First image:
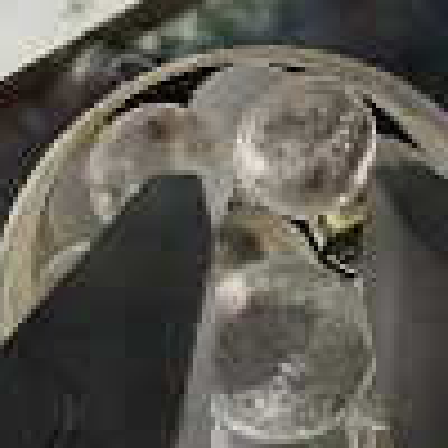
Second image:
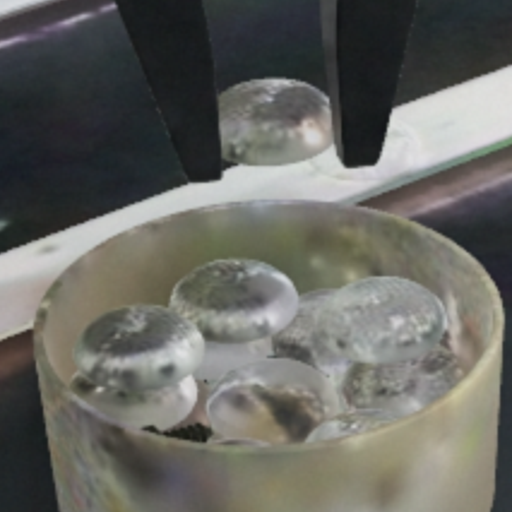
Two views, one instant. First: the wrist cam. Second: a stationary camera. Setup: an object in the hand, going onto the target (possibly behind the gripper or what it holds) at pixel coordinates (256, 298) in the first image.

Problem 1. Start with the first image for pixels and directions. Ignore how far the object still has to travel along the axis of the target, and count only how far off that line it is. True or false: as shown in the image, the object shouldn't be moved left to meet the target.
True
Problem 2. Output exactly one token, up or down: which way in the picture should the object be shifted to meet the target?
down
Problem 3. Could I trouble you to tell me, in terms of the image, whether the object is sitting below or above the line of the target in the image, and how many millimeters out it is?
Above, 4 mm
